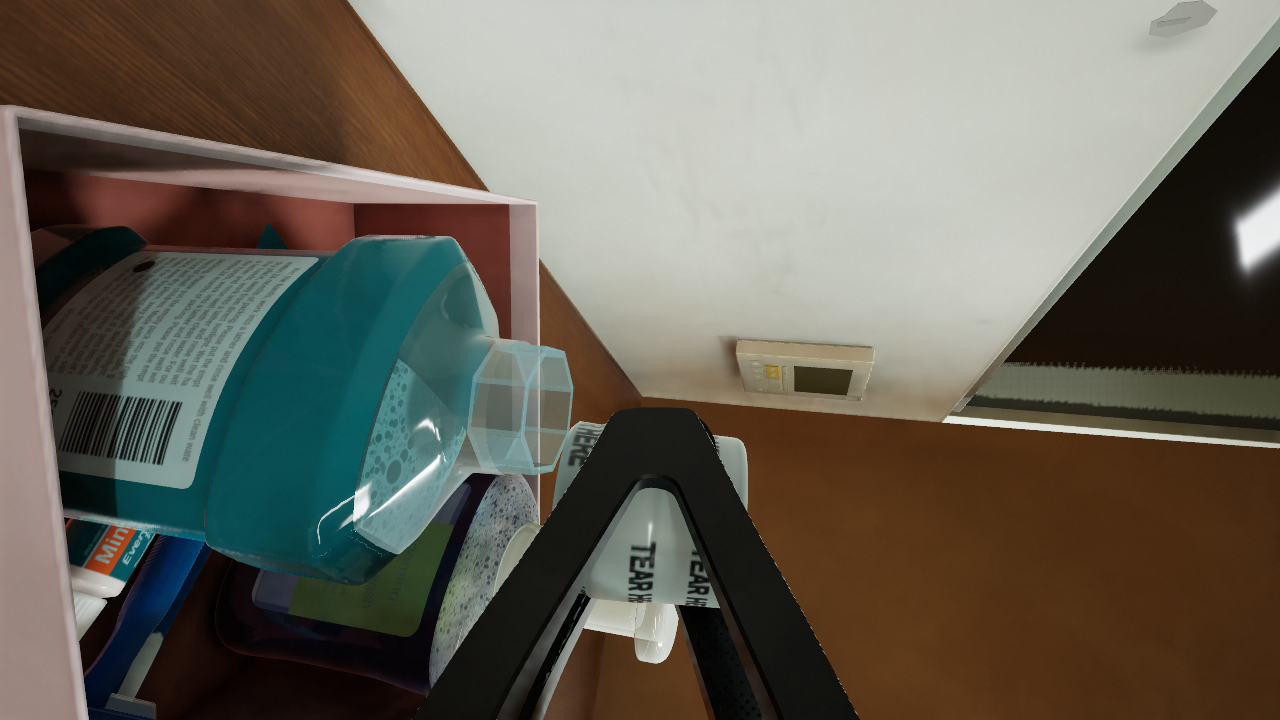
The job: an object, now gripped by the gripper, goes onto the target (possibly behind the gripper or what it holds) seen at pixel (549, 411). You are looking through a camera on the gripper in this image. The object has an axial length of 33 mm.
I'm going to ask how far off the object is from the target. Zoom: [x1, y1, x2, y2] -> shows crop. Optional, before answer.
[300, 240, 770, 710]
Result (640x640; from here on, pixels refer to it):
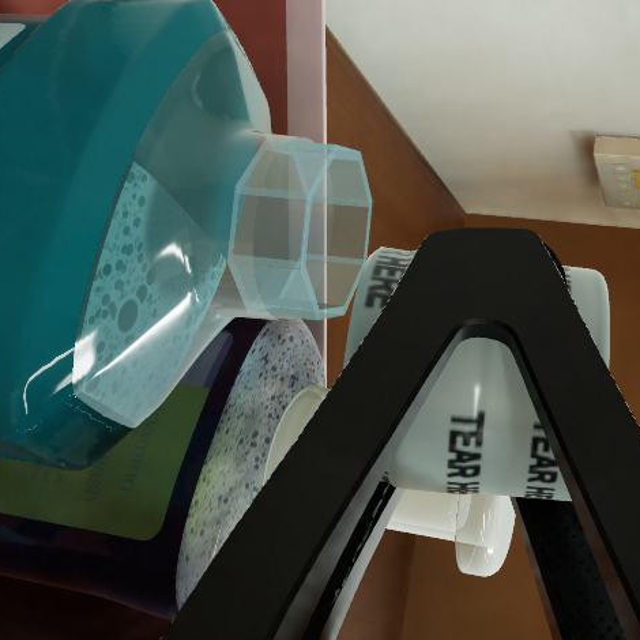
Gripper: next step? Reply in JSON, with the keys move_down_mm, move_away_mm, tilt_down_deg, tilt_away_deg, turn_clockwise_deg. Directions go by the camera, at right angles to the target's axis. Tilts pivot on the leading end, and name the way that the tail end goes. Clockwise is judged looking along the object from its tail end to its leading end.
{"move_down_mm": -17.4, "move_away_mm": 1.3, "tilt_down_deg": 1, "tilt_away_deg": -11, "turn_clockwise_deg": 0}
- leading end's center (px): (362, 359)
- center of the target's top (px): (339, 232)
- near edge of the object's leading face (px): (341, 365)
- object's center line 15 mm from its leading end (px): (468, 370)
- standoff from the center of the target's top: 6.3 mm
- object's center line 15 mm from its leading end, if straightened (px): (465, 373)
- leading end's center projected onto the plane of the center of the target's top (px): (320, 353)
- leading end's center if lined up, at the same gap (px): (380, 236)
